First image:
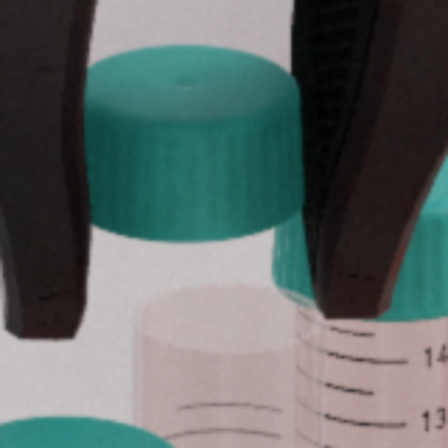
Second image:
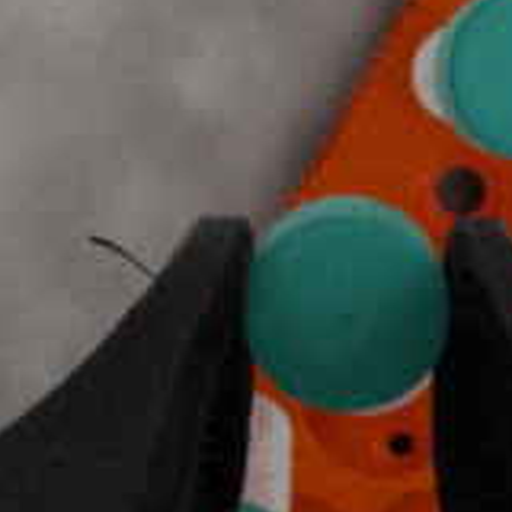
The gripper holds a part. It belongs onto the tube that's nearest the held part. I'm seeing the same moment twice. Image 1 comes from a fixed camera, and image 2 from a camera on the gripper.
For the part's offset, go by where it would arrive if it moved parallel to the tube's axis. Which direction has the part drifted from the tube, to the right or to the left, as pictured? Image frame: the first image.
It has drifted to the left.

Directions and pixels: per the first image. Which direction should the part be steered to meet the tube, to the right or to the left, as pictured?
It should be steered to the right.

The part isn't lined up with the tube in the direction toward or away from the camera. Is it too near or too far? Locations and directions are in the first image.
Too far

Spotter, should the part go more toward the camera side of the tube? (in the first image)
Yes

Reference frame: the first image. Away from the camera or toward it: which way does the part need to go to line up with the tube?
toward

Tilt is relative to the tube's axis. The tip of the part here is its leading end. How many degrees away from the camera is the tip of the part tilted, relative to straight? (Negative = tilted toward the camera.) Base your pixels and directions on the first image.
2°

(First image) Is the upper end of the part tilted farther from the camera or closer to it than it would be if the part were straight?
closer

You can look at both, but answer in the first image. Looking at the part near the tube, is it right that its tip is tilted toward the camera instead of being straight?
No
